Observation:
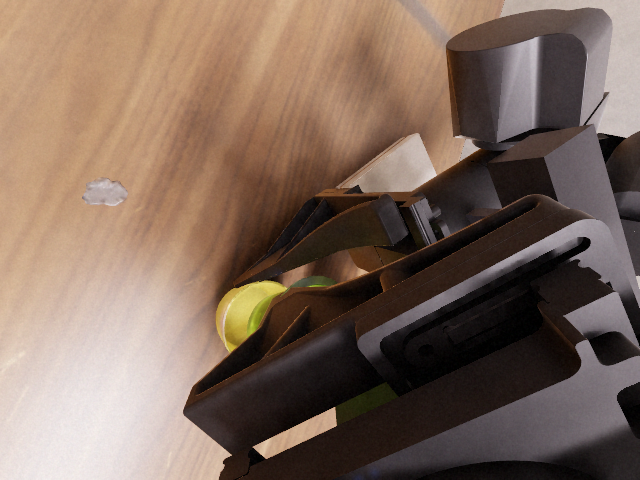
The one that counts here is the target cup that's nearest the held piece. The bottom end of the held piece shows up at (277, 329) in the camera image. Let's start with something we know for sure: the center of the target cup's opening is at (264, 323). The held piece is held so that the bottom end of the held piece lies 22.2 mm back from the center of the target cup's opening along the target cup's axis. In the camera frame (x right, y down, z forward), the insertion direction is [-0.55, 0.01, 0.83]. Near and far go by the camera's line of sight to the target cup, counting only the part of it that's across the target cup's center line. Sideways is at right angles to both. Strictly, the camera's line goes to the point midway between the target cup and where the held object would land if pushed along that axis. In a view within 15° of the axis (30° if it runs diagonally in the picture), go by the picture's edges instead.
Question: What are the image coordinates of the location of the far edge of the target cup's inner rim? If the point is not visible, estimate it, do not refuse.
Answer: (295, 336)

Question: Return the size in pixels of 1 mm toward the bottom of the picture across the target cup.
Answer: 1.7

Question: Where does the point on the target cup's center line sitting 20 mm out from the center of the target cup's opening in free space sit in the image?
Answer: (279, 329)

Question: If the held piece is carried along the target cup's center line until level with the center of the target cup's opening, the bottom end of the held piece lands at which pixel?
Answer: (260, 321)

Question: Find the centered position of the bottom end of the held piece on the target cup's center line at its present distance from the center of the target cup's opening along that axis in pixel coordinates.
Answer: (281, 330)

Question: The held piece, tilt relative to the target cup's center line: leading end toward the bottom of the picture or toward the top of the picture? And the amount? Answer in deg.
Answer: down, 8°

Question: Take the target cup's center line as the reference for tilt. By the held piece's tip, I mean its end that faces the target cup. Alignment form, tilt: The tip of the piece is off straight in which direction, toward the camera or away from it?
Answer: The tip is off straight by 4° toward the camera.
